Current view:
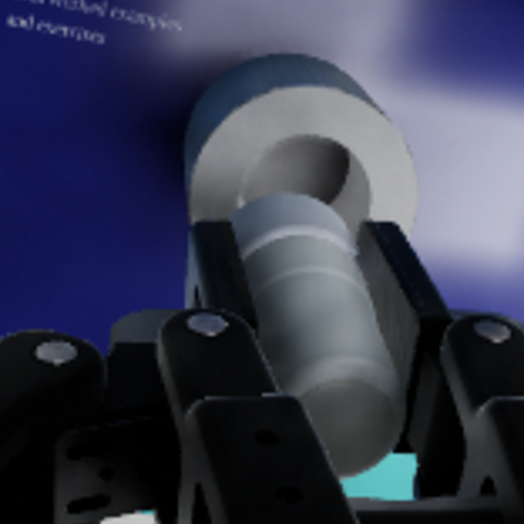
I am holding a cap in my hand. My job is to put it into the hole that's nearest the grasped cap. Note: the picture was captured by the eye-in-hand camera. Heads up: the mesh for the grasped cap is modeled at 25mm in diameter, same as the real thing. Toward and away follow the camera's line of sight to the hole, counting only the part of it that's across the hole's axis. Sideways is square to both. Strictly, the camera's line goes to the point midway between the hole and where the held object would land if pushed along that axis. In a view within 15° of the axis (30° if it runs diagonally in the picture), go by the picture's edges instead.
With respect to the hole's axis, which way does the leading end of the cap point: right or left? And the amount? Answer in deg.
1° left
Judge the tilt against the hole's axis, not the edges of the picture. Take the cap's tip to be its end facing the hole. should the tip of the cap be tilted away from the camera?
yes
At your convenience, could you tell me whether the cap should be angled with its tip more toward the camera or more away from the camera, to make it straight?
Away
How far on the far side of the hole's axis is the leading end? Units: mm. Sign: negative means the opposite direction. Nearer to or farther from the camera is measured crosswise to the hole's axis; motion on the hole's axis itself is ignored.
0
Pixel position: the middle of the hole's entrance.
(305, 200)
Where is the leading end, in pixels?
(281, 259)
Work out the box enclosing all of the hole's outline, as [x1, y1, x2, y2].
[237, 134, 371, 264]
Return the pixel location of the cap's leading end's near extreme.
(258, 196)
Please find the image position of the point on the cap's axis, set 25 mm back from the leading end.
(306, 330)
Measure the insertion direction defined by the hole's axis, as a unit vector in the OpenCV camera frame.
[0.09, -0.40, 0.91]
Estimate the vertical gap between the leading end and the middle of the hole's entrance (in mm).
25
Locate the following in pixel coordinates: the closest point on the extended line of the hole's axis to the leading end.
(323, 244)
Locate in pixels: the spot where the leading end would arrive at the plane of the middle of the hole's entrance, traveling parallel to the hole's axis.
(268, 214)
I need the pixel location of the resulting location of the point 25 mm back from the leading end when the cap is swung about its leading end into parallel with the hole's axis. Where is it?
(298, 319)
